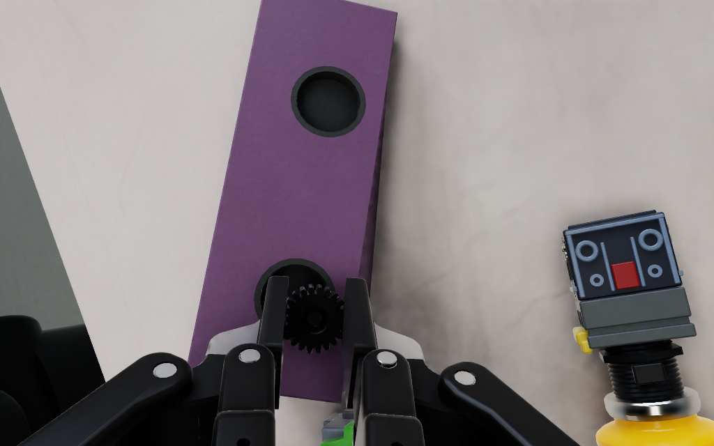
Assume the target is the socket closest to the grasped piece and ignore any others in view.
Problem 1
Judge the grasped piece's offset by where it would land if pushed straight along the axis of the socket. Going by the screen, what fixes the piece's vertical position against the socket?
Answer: Bring it higher

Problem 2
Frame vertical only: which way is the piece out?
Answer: Toward the bottom

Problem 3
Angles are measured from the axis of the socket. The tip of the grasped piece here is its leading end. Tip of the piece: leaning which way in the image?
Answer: Right

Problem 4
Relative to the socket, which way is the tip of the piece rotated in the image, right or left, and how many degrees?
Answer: Right, 3 degrees

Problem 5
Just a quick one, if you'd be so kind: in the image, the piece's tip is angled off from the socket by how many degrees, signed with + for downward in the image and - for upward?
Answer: -7°

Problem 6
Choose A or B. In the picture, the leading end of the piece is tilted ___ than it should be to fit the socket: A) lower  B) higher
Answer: B

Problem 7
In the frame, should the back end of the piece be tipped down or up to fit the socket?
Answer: up

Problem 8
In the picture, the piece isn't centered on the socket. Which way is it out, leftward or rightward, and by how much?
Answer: Rightward, 6.1 mm
